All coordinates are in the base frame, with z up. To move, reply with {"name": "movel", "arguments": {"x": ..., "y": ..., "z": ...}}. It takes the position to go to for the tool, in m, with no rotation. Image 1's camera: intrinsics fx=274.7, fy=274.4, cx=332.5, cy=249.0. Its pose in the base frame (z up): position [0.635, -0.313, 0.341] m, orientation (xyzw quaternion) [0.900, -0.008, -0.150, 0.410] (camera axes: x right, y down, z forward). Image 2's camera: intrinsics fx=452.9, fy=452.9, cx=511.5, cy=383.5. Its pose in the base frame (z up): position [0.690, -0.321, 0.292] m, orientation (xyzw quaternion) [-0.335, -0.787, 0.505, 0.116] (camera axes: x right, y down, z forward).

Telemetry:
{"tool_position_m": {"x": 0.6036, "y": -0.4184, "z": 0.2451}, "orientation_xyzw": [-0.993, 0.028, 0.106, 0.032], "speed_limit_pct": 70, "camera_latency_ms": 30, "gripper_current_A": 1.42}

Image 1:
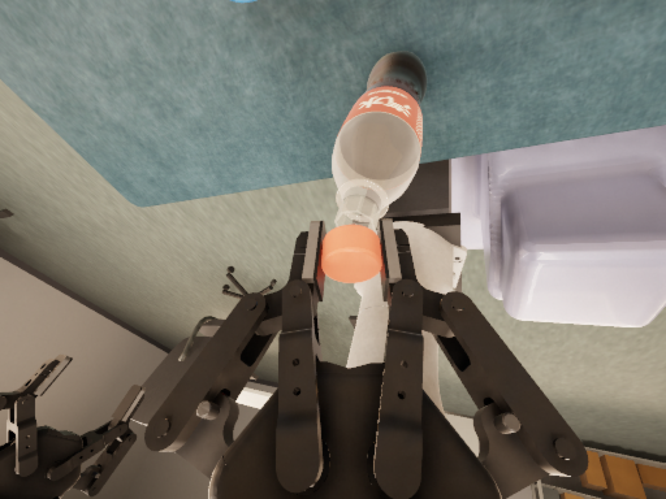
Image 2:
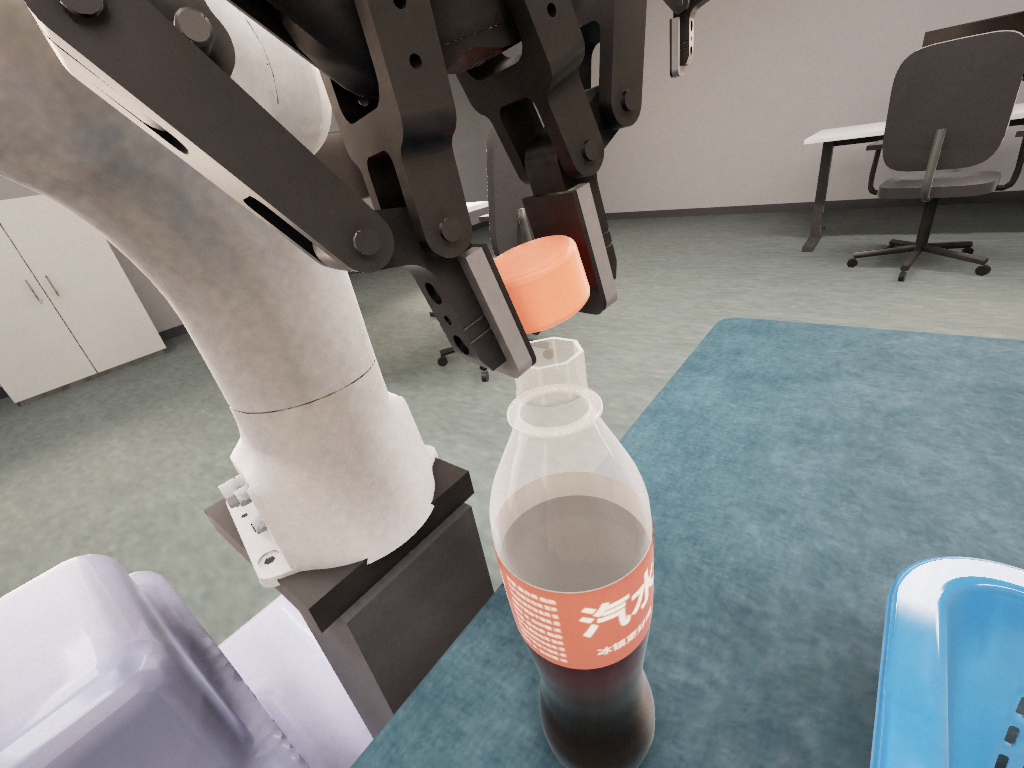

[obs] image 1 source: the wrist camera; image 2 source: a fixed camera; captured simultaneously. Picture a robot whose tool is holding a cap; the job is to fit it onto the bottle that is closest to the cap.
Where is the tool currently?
{"x": 0.6036, "y": -0.4184, "z": 0.2451}
